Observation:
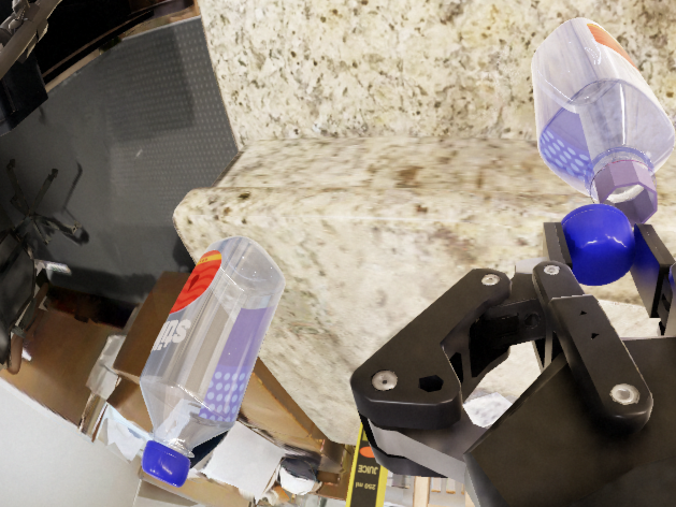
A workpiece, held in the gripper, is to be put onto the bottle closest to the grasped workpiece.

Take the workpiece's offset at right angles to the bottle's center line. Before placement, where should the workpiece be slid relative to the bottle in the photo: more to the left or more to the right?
It should be slid more to the right.
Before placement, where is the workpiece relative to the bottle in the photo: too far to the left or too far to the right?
It's too far to the left.
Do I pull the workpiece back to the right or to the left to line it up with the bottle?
right
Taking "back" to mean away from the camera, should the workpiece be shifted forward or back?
forward
